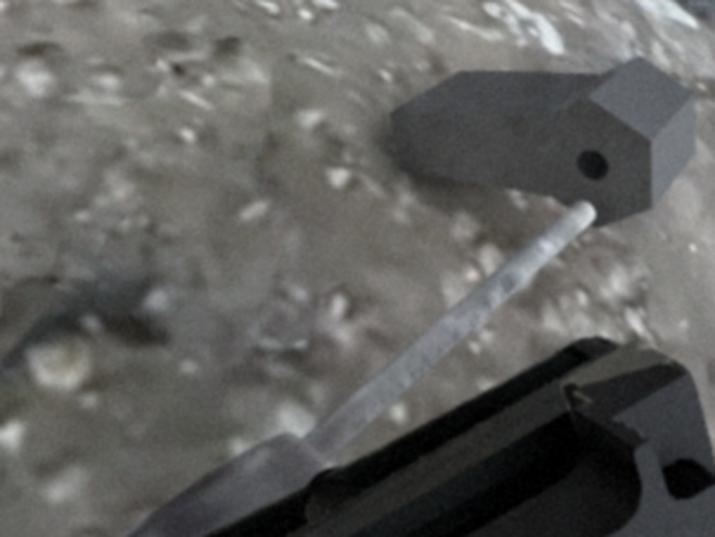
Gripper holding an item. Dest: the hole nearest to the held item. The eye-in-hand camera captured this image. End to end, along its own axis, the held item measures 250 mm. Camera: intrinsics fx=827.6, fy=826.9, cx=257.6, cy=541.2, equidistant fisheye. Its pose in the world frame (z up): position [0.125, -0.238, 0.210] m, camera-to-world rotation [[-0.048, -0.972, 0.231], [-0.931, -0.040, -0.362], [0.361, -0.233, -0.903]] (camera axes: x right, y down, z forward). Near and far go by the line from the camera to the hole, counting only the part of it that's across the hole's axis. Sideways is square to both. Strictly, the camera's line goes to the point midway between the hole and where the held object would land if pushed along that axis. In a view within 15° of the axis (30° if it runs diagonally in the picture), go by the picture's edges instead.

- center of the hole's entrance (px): (592, 165)
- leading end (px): (584, 211)
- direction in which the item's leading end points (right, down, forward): [0.70, -0.64, 0.32]
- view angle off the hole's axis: 30°
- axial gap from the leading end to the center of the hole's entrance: 9.9 mm
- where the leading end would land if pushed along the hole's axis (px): (594, 200)
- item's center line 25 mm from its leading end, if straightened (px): (555, 243)
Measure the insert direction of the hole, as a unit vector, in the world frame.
[0.71, -0.71, 0.00]
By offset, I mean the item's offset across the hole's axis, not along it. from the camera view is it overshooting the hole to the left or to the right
to the right
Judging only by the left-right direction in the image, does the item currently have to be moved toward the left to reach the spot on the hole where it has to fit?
Yes
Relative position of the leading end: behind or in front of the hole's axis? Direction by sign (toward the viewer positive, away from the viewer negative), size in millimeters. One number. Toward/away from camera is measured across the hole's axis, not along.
-9.9
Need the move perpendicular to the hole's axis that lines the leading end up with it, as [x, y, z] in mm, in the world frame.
[6.7, 6.7, 9.0]
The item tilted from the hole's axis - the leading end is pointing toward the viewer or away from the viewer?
toward
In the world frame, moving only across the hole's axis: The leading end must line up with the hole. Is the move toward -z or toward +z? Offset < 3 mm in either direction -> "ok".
+z
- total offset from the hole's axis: 13.1 mm
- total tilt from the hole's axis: 7°
